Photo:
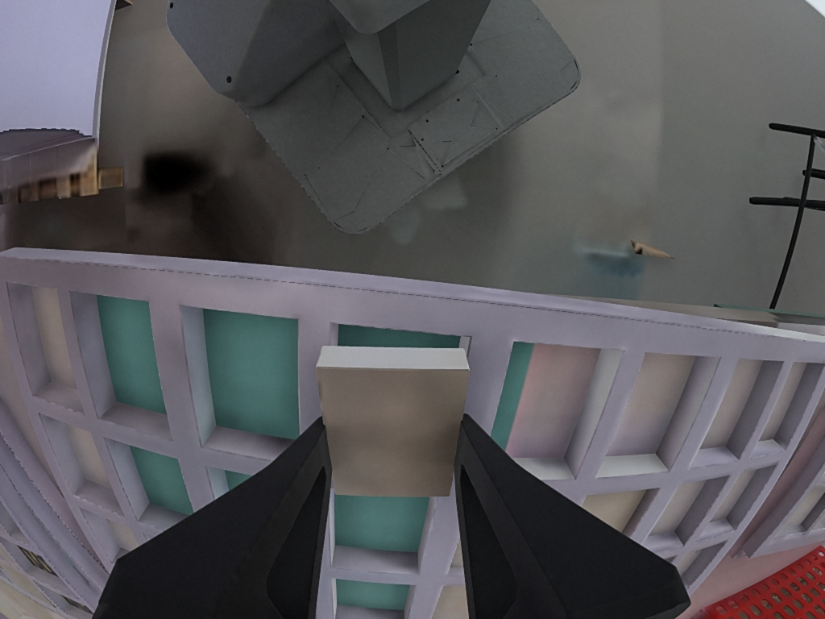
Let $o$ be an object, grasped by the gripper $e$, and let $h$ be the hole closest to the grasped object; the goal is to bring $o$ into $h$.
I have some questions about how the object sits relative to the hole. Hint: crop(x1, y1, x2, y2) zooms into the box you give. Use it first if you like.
crop(280, 220, 600, 540)
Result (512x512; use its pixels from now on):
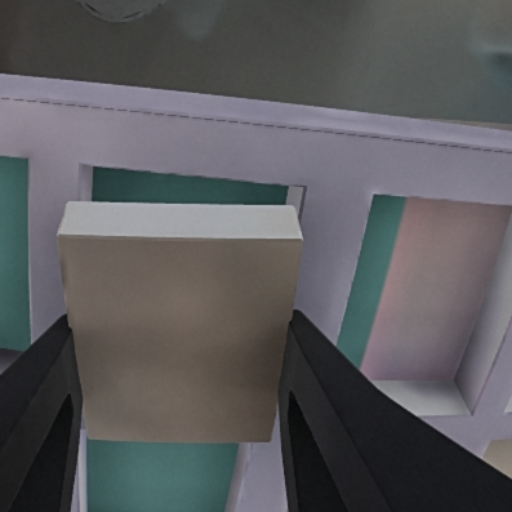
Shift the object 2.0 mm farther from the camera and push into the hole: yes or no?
No. Tilt the object's tail end 9° closer to the camera, pivoting on its leading end. Twist it 5° clockwise, as seen from its tail end. Then make that move, and guide it straight in.
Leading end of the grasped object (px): [180, 319]
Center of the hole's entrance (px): [178, 306]
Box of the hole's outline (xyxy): [76, 163, 305, 416]
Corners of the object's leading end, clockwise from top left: [66, 199], [295, 204], [267, 406], [92, 403]
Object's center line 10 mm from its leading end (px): [179, 358]
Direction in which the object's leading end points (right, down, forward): [-0.02, -0.46, 0.89]
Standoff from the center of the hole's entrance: 7.4 mm
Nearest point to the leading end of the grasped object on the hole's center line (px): [177, 328]
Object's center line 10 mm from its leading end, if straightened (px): [178, 352]
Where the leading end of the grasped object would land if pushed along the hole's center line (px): [181, 298]
